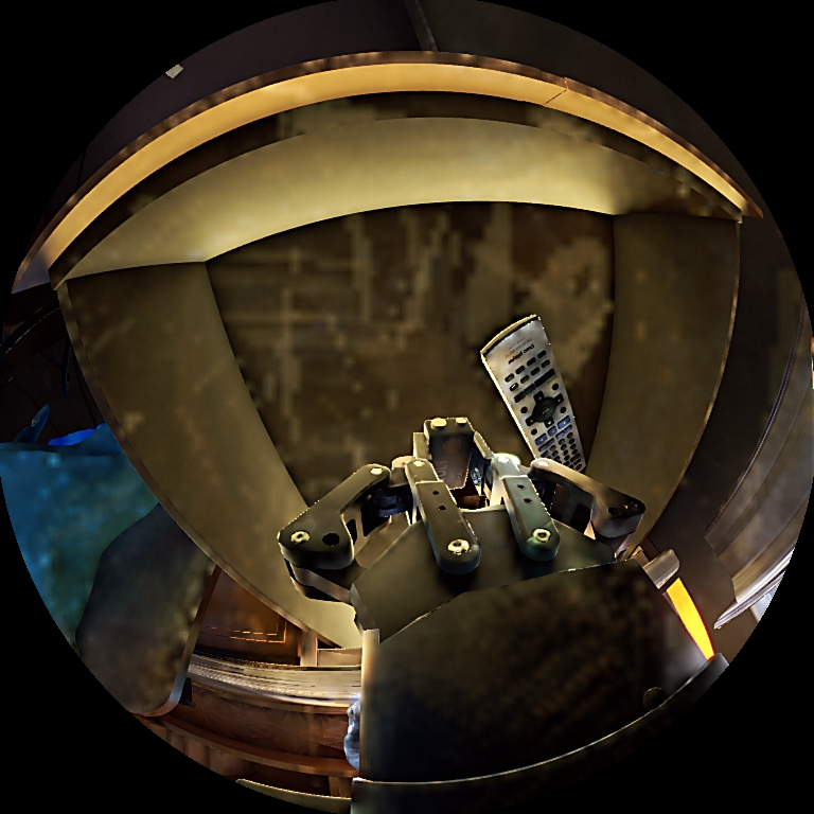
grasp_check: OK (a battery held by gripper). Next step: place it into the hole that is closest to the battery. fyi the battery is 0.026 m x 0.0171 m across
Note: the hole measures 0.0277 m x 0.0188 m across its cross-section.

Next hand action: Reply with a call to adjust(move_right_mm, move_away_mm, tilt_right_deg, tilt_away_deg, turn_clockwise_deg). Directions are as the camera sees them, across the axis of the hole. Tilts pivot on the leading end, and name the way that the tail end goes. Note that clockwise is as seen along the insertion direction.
adjust(18.8, -0.7, 0, 3, 1)
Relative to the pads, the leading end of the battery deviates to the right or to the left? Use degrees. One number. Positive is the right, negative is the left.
0
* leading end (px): (442, 481)
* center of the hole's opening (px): (466, 506)
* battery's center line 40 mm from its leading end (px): (448, 432)
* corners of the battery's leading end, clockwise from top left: (420, 475), (457, 470), (465, 488), (425, 493)
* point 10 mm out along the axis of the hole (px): (468, 496)
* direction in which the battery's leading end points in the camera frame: [-0.01, 0.85, 0.52]
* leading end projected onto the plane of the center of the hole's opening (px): (439, 500)
